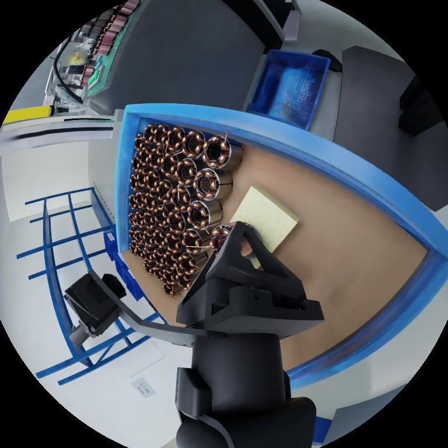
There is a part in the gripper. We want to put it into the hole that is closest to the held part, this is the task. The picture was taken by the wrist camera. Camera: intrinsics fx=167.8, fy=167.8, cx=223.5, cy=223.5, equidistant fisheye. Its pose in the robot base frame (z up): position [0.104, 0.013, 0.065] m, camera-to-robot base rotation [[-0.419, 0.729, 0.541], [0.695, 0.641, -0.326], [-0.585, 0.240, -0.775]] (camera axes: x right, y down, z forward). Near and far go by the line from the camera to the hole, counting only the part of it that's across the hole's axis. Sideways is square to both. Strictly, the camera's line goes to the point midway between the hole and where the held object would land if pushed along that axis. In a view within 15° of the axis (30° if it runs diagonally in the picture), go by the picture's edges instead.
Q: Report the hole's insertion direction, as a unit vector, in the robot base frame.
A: [0.00, 0.00, -1.00]

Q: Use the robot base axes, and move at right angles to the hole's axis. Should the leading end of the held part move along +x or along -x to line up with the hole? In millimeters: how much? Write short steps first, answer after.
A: Move down in the image ≈ 5.4 mm, along [0.31, 0.95, 0.00]
Move farther from the camera ≈ 4.8 mm, along [0.95, -0.31, 0.00]
x: 5.4 × 0.31 + 4.8 × 0.95 = 6.2 mm
Final answer: +x, 6.2 mm

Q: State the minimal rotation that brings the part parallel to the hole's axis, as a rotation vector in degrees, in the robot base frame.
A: [-6, 1, 0]

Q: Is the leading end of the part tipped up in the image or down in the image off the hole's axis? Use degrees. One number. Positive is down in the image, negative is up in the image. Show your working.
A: Leading end at (242, 237)
30 mm back along its center line: (224, 244)
If it were straight, that would be at (226, 247)
The difference has a component of 3.4 px up in the image
At about 1.06 px/mm, that's 3.4 / 1.06 = 3.2 mm
Its rear end leans asin(3.2 / 30) = 6° that way, so its leading end points down in the image
Final answer: 6

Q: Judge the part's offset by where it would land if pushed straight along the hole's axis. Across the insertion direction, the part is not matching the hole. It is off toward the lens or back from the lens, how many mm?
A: Toward the lens, 4.8 mm.

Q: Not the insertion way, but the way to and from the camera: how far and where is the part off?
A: 4.8 mm too close to the camera
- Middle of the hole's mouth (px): (245, 241)
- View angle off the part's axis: 37°
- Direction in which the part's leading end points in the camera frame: [0.64, -0.15, 0.75]
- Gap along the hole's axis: 7.2 mm
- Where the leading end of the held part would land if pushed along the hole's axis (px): (245, 235)
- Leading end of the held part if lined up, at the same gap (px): (242, 243)
